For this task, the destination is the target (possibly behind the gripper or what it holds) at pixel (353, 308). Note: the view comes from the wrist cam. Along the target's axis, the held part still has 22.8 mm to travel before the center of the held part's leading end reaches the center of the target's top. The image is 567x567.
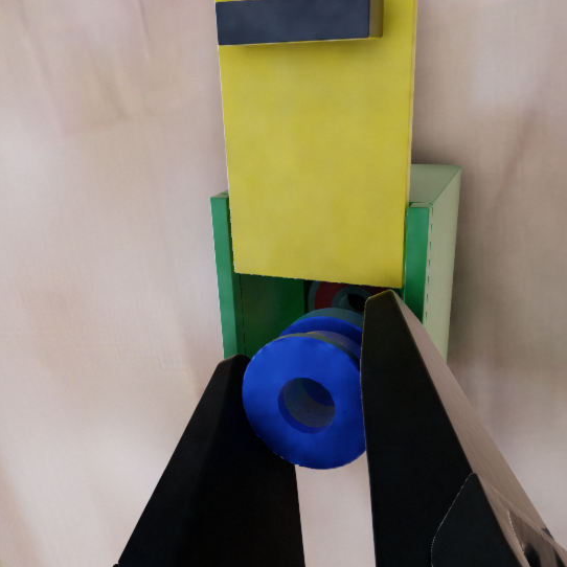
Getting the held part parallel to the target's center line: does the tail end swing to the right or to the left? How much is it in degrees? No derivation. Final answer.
1° right
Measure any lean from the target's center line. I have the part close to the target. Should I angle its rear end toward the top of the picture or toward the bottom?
Bottom
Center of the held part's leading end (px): (338, 368)
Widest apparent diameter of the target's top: 101 px
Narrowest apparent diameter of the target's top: 89 px
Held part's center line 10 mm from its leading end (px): (316, 394)
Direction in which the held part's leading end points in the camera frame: [0.39, -0.31, 0.87]
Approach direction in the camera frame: [0.37, -0.39, 0.84]
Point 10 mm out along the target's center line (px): (338, 329)
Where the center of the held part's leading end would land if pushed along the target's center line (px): (374, 314)
